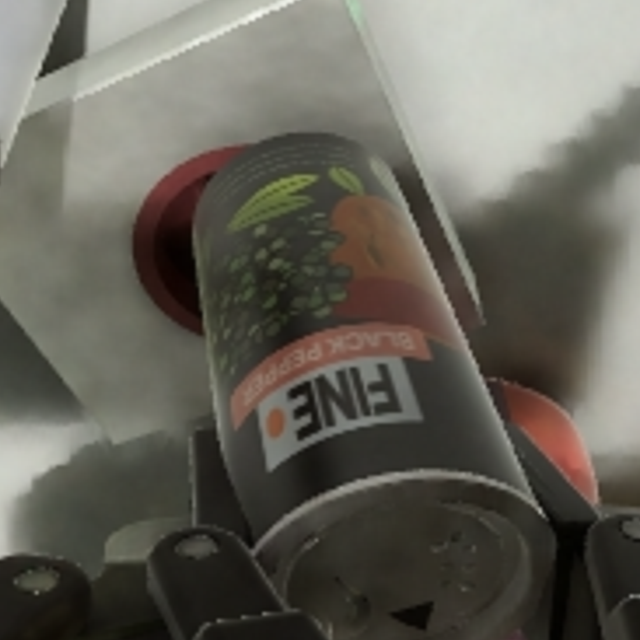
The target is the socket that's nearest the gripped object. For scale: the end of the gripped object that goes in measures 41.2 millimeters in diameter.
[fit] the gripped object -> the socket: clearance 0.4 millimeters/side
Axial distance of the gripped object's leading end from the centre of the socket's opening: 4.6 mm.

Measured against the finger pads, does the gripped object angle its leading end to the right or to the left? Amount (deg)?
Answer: 3 degrees left
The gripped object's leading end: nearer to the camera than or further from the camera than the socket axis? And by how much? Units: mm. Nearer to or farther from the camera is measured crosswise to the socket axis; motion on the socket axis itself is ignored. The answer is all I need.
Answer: 10 mm nearer
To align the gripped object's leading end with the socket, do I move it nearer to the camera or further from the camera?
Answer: Further
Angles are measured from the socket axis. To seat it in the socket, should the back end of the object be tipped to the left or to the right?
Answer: left
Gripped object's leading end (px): [297, 226]
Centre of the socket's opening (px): [255, 253]
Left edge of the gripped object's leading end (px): [192, 233]
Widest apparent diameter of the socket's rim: 205 px
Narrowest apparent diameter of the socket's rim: 167 px
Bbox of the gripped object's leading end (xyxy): [192, 131, 402, 310]
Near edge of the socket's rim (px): [255, 164]
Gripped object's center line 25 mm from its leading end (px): [319, 304]
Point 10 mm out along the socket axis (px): [254, 283]
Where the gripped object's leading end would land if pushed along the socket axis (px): [297, 213]
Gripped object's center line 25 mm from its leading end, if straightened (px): [298, 306]
